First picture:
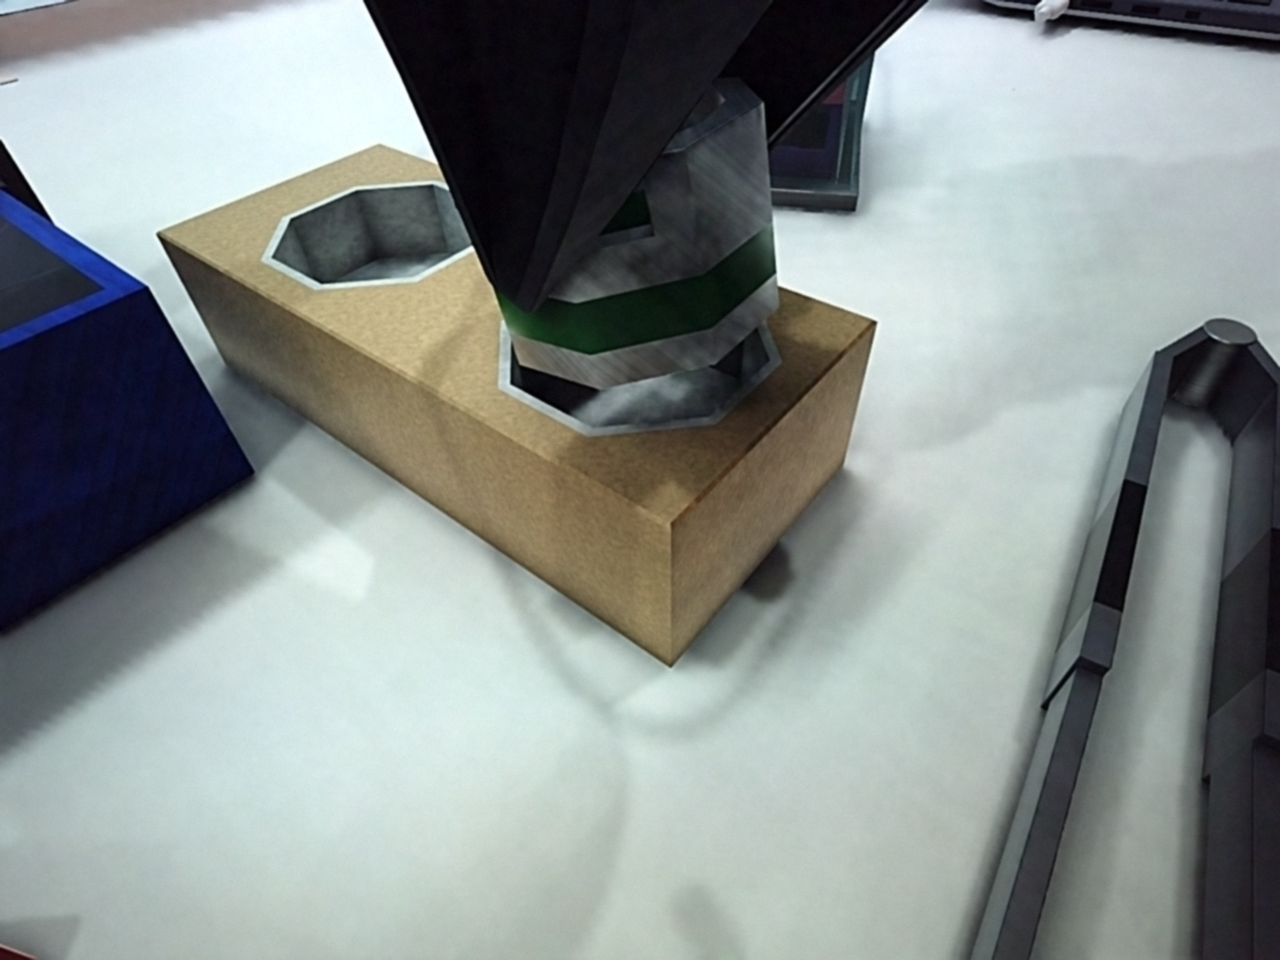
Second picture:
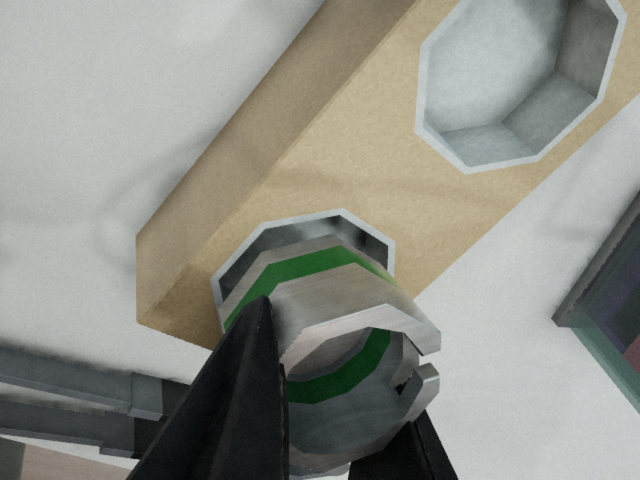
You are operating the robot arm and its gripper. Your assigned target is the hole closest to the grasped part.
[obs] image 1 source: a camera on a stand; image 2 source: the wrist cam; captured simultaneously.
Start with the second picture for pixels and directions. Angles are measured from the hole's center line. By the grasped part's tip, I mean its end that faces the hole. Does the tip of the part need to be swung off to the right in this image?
Yes.

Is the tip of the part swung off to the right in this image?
No.

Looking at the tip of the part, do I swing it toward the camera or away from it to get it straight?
Toward

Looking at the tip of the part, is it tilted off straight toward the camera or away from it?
Away

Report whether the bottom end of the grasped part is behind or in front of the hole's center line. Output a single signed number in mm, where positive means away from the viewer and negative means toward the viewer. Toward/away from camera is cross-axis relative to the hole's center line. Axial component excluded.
0.8

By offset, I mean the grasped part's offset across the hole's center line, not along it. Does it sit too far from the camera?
Yes.
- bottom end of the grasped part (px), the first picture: (643, 312)
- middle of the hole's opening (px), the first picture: (635, 341)
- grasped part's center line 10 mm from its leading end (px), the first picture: (631, 255)
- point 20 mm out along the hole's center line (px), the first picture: (631, 233)
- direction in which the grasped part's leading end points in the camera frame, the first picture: [0.19, 0.75, 0.64]
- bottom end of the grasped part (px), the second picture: (305, 312)
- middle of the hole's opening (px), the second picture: (307, 288)
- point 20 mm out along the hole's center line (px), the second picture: (327, 346)
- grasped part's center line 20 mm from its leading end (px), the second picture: (334, 363)
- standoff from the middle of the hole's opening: 7.1 mm
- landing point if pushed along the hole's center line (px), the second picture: (299, 293)
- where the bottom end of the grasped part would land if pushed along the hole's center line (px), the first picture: (644, 348)

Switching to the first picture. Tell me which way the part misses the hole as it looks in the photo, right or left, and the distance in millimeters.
Right, 1.5 millimeters
